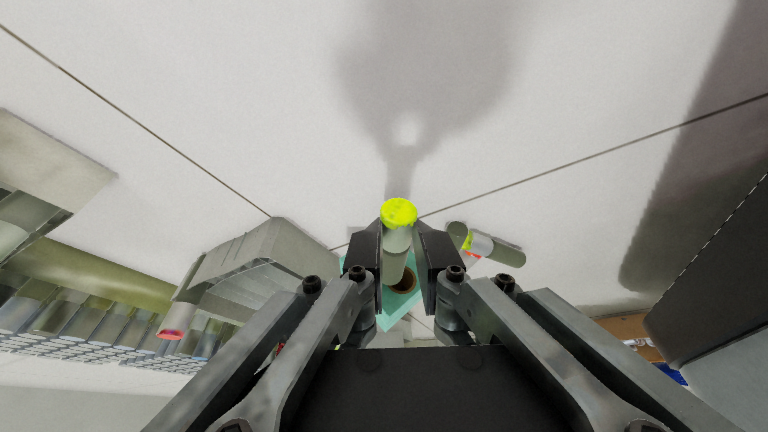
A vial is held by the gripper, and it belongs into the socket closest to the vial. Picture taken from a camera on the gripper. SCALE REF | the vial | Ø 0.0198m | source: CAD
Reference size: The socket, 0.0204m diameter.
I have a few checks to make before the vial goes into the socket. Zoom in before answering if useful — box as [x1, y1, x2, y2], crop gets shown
[350, 190, 460, 300]
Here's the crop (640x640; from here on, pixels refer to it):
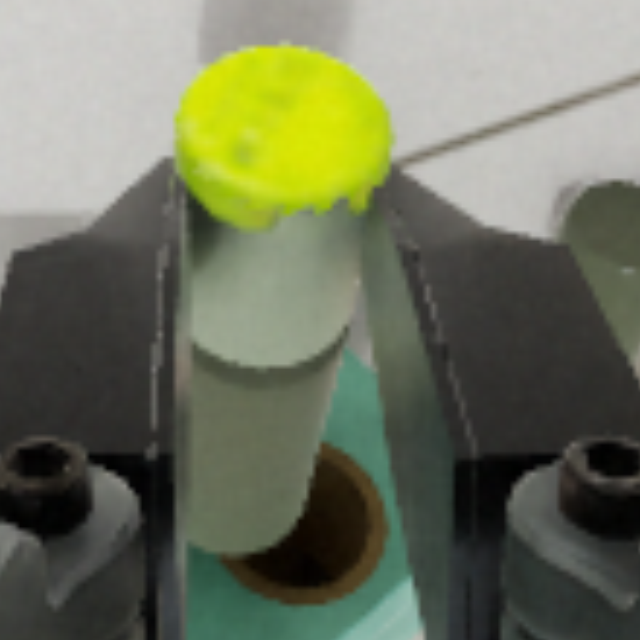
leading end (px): (230,488)
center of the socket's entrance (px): (296,517)
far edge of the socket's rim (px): (310,453)
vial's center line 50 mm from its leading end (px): (260,288)
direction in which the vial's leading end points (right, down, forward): [-0.04, 0.61, 0.79]
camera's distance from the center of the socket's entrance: 20.2 cm
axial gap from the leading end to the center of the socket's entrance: 10.2 mm
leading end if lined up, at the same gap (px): (306,482)
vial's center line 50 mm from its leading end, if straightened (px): (273,262)

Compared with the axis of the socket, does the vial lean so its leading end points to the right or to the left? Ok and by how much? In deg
right, 1°

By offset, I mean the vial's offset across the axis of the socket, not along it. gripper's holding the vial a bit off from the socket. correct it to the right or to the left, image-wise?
to the right

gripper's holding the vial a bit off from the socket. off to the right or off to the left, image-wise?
to the left

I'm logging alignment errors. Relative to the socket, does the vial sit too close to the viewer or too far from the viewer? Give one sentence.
It sits too close to the viewer.
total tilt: 4°
